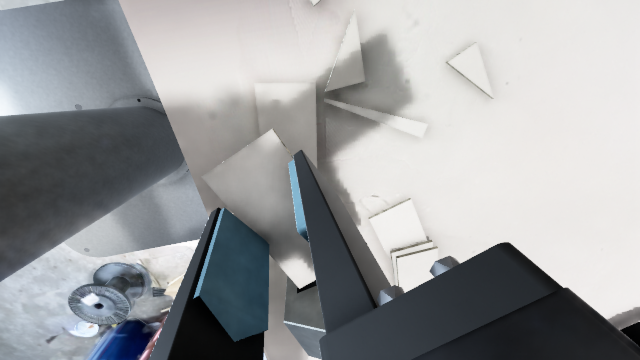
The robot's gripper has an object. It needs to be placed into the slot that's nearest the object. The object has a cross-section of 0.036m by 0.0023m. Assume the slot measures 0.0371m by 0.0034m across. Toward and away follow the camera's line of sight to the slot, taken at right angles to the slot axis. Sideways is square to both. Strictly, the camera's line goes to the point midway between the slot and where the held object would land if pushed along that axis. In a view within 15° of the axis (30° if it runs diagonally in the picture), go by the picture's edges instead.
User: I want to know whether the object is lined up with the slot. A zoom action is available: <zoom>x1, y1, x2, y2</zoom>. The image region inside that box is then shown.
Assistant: <zoom>240, 70, 510, 340</zoom>
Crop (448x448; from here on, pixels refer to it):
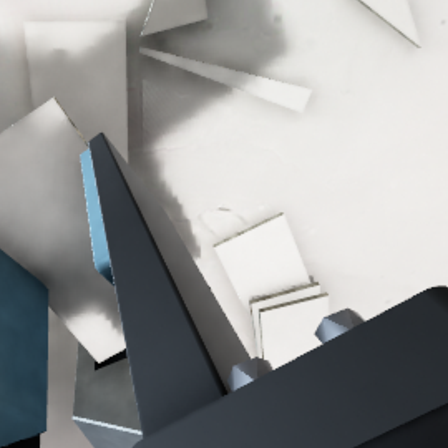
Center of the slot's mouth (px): [147, 345]
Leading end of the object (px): [148, 333]
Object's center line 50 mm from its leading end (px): [48, 206]
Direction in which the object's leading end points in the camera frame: [0.54, 0.79, 0.30]
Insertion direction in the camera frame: [0.41, 0.84, 0.36]
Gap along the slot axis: 7.0 mm
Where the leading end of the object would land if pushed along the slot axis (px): [156, 348]
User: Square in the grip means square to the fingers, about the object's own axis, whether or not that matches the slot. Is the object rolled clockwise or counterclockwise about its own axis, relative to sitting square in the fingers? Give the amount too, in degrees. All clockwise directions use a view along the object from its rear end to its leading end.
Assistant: Counterclockwise, 1°
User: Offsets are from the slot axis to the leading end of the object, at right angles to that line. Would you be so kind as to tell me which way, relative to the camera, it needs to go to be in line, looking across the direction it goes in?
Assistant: Away from the camera
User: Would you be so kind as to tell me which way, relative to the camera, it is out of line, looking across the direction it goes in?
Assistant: Toward the camera
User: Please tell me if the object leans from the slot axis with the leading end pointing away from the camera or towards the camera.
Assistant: Towards
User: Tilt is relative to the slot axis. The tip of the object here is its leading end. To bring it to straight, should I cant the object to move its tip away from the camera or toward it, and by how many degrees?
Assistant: Tip away from the camera, 5°
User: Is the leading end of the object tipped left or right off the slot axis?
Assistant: Right
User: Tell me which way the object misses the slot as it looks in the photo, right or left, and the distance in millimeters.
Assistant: Right, 2.1 millimeters
